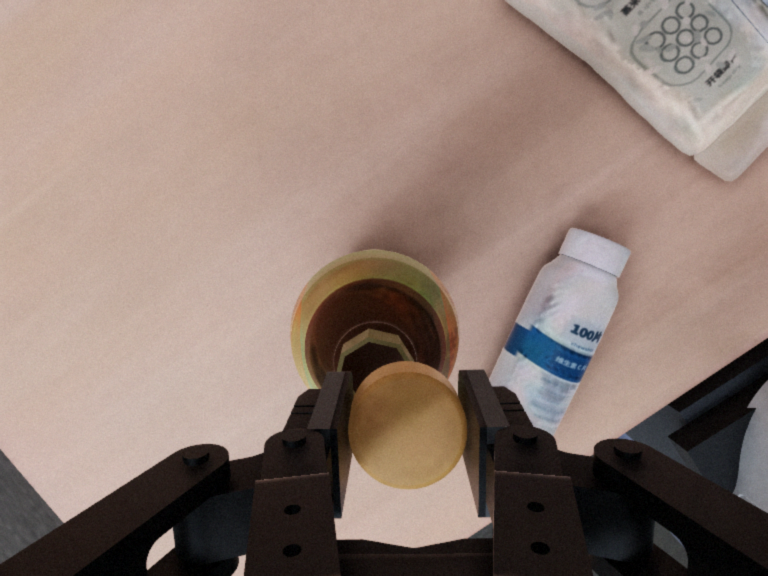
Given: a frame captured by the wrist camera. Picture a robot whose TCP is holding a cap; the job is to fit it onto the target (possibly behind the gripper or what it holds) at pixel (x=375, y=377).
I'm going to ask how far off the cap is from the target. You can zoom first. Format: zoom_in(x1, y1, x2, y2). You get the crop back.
zoom_in(300, 270, 570, 540)
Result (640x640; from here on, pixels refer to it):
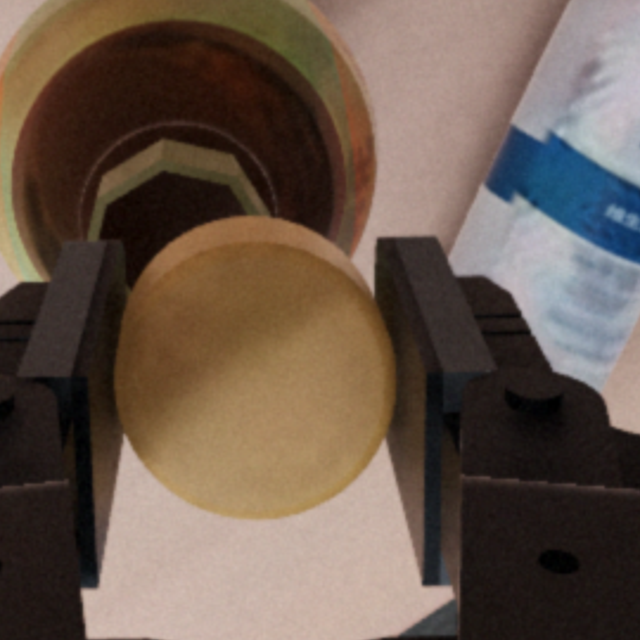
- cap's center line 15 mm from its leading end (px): (254, 382)
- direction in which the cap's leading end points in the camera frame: [0.02, -0.06, 1.00]
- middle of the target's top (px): (178, 255)
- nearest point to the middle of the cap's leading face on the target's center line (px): (177, 294)

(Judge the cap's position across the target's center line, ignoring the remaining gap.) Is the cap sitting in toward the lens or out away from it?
out

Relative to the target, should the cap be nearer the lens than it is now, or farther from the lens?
Nearer

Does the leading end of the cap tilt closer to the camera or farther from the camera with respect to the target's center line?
farther
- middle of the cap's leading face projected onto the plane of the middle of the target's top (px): (245, 299)
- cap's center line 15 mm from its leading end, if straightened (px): (257, 393)
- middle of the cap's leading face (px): (250, 342)
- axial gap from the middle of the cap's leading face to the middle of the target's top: 15.9 mm
